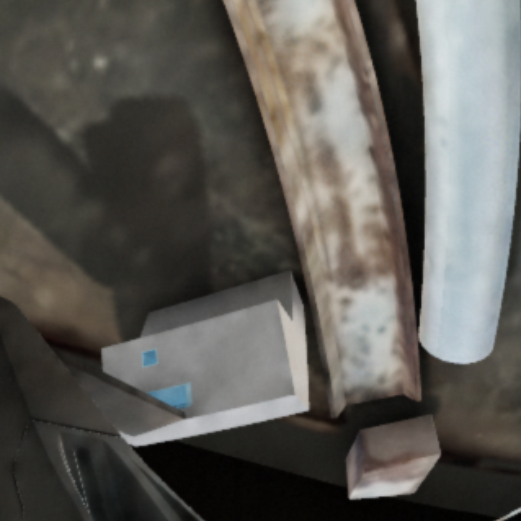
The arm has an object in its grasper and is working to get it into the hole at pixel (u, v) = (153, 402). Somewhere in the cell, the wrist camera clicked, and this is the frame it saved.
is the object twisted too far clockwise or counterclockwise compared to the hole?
counterclockwise
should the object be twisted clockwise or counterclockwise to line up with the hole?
clockwise
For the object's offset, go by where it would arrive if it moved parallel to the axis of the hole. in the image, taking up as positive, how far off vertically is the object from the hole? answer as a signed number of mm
-5.8 mm
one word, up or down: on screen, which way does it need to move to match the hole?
up
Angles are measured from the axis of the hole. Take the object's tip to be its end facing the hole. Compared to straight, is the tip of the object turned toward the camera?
Yes
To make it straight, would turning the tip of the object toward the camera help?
No
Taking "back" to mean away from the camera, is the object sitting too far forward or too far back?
too far forward
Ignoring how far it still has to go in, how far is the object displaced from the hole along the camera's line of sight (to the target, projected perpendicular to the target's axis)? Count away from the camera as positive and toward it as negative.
-7.4 mm
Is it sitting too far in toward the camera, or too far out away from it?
Too far in toward the camera
